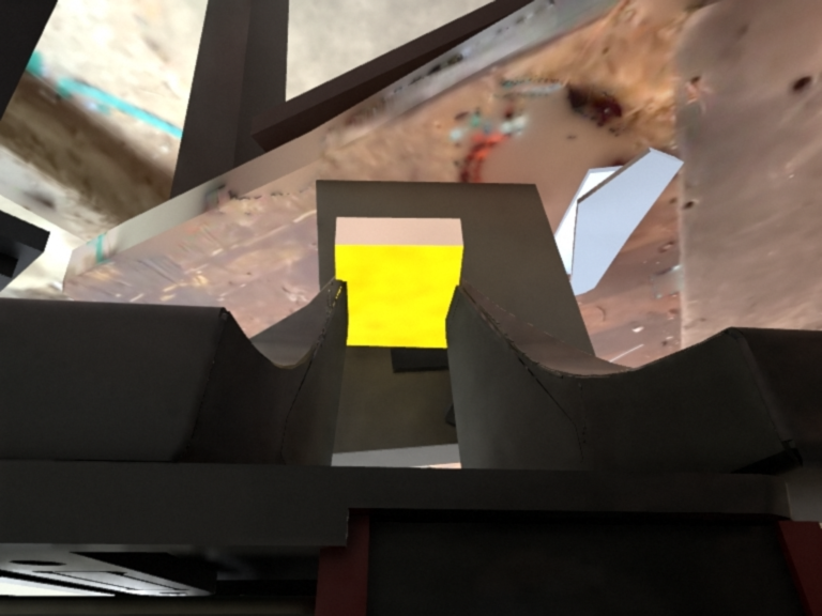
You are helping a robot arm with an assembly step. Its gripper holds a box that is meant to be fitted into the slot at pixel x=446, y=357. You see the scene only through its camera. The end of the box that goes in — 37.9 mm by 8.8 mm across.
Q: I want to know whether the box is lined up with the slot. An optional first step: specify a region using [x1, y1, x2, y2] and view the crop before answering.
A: [190, 150, 530, 490]
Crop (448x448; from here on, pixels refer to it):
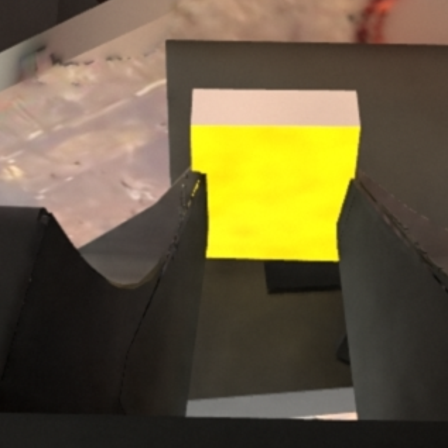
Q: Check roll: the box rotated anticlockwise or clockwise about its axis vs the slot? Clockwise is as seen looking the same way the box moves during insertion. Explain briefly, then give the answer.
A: Across its leading end, its midline runs from (194, 241) to (343, 245)
Matched to the slot, that would run from (194, 247) to (342, 240)
So it's rolled about 5° clockwise
Answer: Clockwise
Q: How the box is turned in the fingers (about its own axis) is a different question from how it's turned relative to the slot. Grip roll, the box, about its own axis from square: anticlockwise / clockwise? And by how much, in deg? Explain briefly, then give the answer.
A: Across its leading end, its midline runs from (194, 241) to (343, 245)
Square in the fingers, that would run from (194, 239) to (343, 247)
So it's rolled about 2° anticlockwise
Answer: 2° anticlockwise
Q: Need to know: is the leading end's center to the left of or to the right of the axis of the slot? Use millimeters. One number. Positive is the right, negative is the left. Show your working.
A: Leading end at (269, 243), slot at (337, 274)
Gap along the axis ≈ 8.8 mm
Pushed straight in, it lands at (266, 260)
Its miss has a component of 72.2 px to the left
Scale that way ≈ 3.79 px/mm
Offset = 72.2 / 3.79 = 19.1 mm
Answer: -19.1
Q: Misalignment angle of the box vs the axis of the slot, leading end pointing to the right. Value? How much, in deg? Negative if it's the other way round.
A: 1
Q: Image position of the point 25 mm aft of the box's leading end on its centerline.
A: (281, 188)
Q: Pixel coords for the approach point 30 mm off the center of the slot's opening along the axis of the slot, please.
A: (363, 214)
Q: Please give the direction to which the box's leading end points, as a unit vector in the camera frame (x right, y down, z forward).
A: [-0.13, 0.53, 0.84]
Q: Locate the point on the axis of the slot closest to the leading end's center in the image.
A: (344, 258)
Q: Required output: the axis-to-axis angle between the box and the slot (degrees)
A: 1
